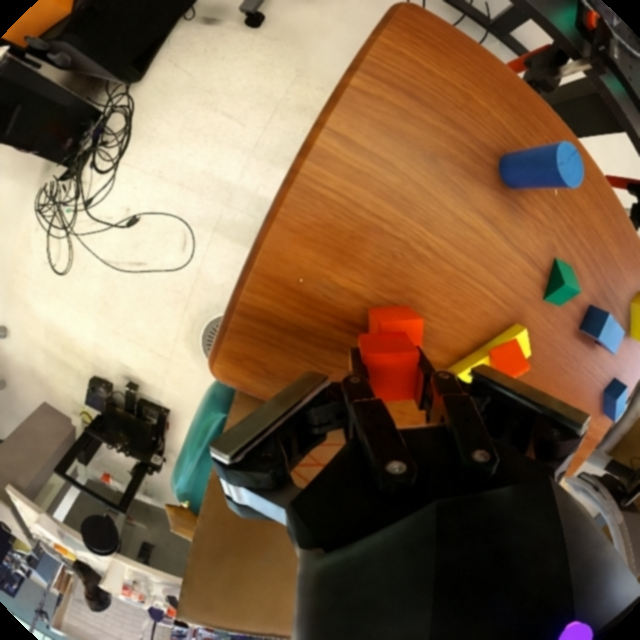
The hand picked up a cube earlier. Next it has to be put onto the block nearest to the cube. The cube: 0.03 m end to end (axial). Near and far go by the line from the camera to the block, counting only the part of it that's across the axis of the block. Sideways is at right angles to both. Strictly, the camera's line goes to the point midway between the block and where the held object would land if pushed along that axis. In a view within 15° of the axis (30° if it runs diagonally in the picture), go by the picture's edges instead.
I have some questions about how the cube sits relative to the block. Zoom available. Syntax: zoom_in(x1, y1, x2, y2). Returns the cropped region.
zoom_in(300, 270, 460, 430)
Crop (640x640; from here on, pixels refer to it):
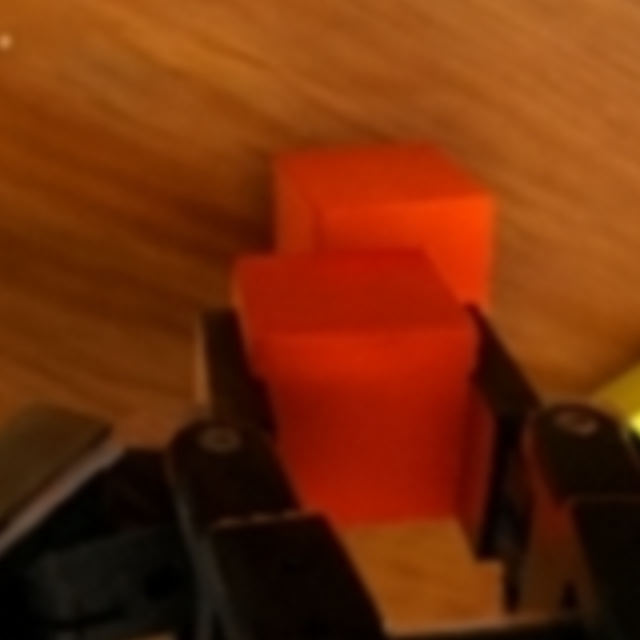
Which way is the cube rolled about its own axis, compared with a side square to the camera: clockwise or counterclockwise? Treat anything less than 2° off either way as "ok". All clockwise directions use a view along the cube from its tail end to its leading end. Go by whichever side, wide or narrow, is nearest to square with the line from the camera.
clockwise
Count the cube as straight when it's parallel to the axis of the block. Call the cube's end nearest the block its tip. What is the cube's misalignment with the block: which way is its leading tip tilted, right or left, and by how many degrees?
Right, 4.3 degrees
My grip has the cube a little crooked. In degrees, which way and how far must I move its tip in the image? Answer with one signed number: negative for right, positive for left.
4.3°
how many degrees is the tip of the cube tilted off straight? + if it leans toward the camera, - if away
-5.2°
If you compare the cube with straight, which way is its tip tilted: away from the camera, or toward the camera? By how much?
Away from the camera, 5.2 degrees
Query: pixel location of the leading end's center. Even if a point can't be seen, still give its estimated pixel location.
(328,338)
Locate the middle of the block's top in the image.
(406,293)
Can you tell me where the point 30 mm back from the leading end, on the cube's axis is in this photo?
(363,434)
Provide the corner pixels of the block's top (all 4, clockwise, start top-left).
(317,211), (496,193), (484,366), (315,388)
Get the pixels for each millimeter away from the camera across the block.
5.5
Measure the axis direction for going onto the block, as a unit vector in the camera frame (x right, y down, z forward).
[-0.07, -0.33, 0.94]
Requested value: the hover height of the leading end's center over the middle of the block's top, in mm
3.0 mm
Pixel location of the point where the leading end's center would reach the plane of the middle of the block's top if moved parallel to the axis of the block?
(323,330)
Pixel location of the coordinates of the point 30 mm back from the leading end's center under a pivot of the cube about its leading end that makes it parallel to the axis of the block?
(387,438)
